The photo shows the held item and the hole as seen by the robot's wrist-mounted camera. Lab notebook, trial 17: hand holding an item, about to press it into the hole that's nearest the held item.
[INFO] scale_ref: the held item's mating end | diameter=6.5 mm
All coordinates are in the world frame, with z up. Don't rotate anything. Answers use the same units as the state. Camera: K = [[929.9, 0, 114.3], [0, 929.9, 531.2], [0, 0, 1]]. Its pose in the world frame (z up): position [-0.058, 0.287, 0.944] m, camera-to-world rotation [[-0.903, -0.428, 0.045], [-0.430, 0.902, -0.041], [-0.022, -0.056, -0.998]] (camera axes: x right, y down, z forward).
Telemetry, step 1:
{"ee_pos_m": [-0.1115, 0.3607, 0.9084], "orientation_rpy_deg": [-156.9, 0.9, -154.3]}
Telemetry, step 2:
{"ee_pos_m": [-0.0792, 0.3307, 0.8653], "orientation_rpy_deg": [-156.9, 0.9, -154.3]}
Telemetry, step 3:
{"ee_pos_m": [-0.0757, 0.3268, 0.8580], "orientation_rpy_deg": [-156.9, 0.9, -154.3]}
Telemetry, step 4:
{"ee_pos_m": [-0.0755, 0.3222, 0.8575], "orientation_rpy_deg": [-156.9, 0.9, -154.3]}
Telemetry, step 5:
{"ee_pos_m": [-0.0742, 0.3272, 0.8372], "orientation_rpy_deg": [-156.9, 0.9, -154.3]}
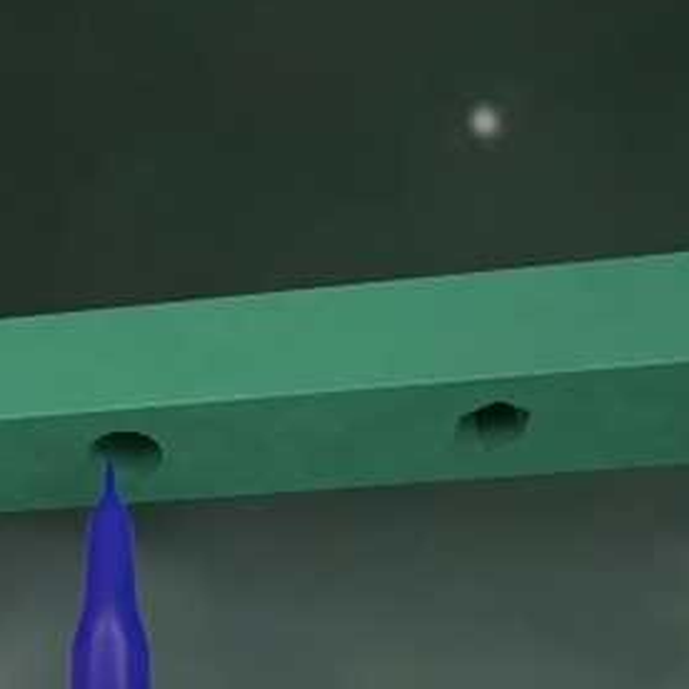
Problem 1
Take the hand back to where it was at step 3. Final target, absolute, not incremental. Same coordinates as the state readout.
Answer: [-0.0757, 0.3268, 0.8580]
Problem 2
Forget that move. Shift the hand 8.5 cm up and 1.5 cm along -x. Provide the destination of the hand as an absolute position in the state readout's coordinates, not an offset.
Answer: [-0.0892, 0.3272, 0.9222]
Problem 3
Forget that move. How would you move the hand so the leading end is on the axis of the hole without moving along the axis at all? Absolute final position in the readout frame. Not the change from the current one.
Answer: [-0.0767, 0.3277, 0.8348]
